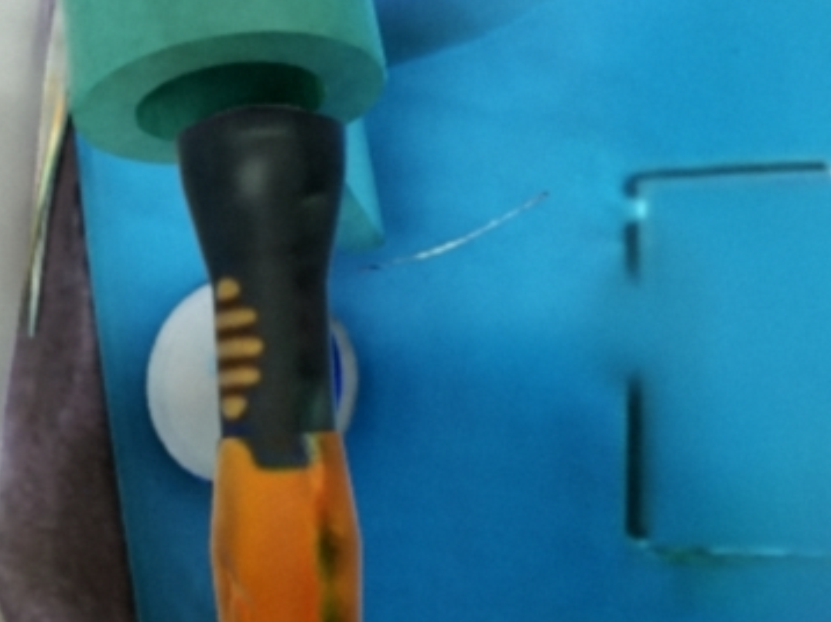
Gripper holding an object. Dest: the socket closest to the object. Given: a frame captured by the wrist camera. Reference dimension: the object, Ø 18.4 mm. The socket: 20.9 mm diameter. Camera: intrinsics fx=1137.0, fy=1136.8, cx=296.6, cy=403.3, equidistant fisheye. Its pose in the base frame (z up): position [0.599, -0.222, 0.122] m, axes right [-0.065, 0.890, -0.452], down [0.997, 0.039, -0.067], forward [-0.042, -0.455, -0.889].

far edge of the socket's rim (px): (237, 141)
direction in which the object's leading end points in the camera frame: [-0.06, -1.00, 0.04]
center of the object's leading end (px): (260, 118)
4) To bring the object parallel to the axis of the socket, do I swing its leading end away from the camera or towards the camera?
away
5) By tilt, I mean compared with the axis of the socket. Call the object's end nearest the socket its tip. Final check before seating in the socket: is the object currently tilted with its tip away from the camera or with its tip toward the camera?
It is tilted with its tip 6° toward the camera.
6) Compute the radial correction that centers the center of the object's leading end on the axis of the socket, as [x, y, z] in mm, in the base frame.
[0.8, -3.1, 0.0]
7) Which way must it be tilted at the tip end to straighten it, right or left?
left
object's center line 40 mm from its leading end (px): (283, 498)
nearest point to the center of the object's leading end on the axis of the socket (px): (234, 128)
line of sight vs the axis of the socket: 66°
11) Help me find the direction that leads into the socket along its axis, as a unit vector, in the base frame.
[-0.97, -0.24, 0.00]
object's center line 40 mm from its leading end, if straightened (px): (319, 494)
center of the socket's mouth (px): (230, 105)
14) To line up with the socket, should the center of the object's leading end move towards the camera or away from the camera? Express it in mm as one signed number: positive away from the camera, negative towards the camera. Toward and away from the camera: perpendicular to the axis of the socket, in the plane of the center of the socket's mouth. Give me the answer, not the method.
1.5
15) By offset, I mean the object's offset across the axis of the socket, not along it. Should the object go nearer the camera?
No
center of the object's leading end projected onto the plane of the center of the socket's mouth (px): (256, 96)
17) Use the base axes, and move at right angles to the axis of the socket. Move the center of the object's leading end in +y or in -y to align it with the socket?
-y
